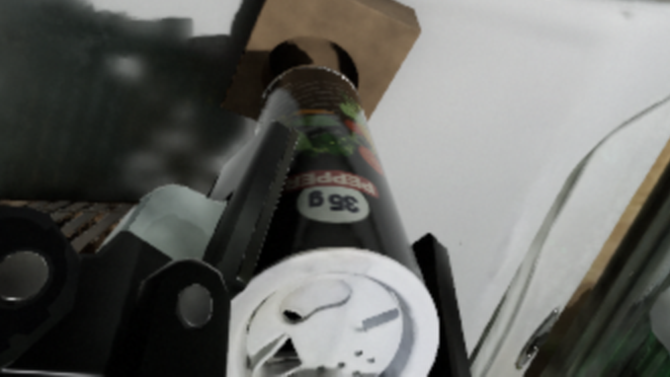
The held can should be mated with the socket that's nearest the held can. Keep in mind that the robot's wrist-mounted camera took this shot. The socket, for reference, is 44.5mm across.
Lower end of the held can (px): [311, 112]
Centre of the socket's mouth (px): [309, 80]
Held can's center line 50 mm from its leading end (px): [316, 193]
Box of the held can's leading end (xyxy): [259, 64, 361, 158]
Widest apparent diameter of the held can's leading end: 102 px
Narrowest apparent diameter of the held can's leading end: 93 px
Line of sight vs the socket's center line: 31.9°
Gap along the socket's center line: 24.6 mm
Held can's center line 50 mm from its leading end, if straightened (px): [290, 219]
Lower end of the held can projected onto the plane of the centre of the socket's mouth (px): [317, 79]
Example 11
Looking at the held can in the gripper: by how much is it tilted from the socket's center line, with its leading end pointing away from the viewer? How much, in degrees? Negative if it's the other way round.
11.3
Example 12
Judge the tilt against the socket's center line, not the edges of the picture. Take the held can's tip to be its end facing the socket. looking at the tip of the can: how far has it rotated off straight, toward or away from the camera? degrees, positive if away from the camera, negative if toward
+11.3°
